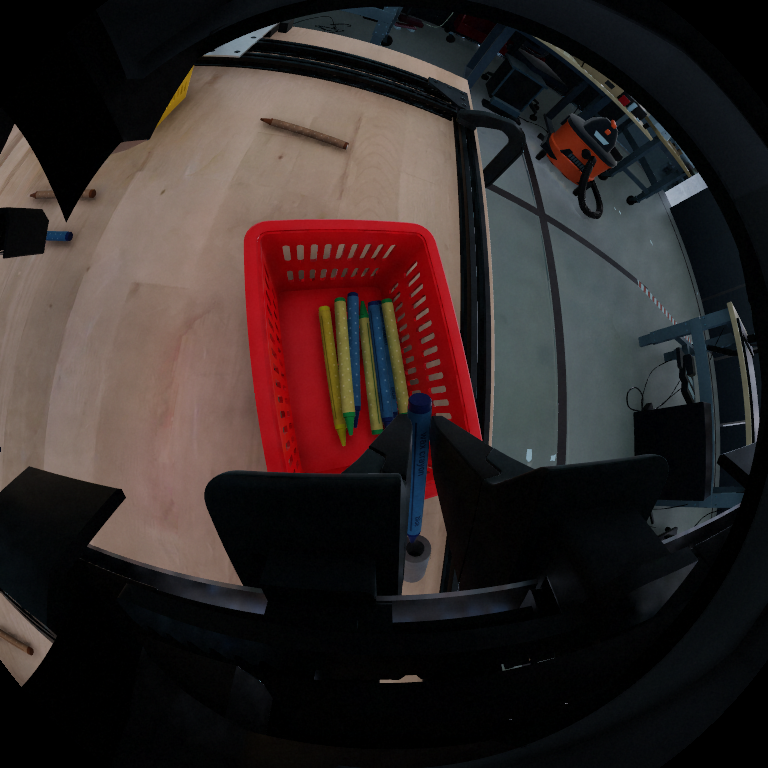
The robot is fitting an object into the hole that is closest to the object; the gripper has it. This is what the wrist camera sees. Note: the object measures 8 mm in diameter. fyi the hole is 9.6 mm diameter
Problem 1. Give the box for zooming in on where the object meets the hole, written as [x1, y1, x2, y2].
[380, 470, 480, 570]
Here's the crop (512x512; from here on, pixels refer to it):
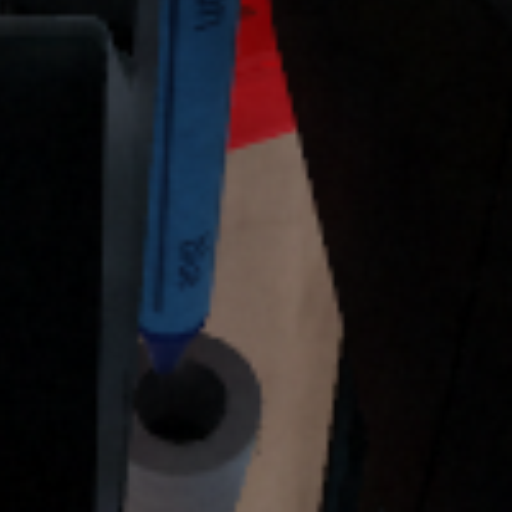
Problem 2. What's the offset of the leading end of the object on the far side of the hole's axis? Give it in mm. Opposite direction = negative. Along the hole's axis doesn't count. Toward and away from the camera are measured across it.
3
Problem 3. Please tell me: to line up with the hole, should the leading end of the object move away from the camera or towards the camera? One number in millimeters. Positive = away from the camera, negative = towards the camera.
-3
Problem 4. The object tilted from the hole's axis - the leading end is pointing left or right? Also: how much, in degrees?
1° right
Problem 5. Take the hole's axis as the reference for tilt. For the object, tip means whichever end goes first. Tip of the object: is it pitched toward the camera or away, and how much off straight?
Toward, 6°
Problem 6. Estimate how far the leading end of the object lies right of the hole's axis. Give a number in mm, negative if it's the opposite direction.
-2
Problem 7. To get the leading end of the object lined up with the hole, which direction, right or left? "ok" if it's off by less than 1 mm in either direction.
right
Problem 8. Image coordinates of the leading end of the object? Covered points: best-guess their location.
[164, 368]
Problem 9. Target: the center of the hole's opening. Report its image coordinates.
[181, 401]
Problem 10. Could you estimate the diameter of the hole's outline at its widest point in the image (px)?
95
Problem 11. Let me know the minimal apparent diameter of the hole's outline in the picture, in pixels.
84
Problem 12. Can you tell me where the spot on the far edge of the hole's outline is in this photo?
[186, 359]
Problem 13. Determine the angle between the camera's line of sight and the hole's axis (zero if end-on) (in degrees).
22
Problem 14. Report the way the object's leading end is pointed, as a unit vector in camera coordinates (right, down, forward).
[0.03, 0.83, 0.55]
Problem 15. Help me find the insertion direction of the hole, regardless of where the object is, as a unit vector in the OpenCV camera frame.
[0.03, 0.77, 0.64]
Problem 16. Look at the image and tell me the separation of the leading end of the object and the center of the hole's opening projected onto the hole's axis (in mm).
2
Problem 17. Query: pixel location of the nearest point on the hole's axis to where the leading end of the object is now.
[182, 394]
